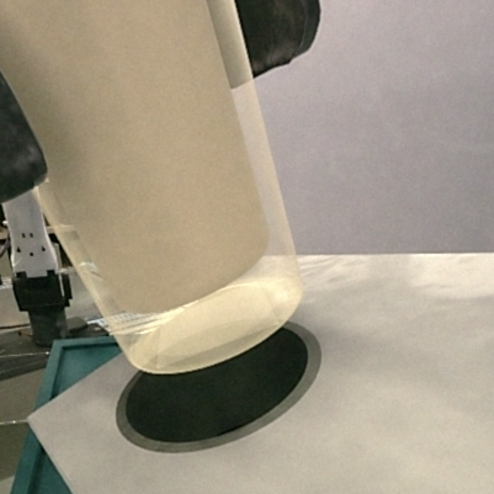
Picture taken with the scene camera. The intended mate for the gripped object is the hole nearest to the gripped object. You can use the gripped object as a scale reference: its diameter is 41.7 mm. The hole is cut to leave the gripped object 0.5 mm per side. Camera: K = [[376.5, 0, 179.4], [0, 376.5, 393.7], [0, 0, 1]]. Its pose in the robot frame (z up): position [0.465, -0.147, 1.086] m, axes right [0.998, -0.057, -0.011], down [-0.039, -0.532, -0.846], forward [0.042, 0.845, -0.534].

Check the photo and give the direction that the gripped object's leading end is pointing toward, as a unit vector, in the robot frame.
[0.38, 0.01, -0.92]
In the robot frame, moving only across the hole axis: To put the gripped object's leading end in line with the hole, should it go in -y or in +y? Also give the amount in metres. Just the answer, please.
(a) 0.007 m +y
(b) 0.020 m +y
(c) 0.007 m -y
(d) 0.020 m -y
c
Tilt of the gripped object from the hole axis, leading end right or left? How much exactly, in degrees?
1° right
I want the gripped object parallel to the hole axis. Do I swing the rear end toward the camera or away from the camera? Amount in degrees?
0°
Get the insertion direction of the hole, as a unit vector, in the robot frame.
[0.37, 0.02, -0.93]
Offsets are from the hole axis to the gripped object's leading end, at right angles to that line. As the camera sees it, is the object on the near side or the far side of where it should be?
the far side
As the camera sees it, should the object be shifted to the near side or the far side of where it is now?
the near side
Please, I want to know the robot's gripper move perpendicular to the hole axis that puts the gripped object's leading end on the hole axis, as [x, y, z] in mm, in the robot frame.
[-4.0, -6.9, -1.7]
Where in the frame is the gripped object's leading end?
(211, 320)
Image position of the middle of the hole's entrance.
(210, 374)
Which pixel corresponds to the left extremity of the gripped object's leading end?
(129, 356)
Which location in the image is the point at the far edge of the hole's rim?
(197, 336)
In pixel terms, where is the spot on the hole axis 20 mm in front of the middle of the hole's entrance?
(177, 294)
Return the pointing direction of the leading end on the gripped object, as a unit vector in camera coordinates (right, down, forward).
[0.39, 0.76, 0.52]
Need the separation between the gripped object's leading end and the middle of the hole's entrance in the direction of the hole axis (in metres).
0.009
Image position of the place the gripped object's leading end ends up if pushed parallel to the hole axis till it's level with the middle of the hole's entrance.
(223, 353)
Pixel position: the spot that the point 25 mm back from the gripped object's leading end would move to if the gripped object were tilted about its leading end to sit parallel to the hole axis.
(168, 208)
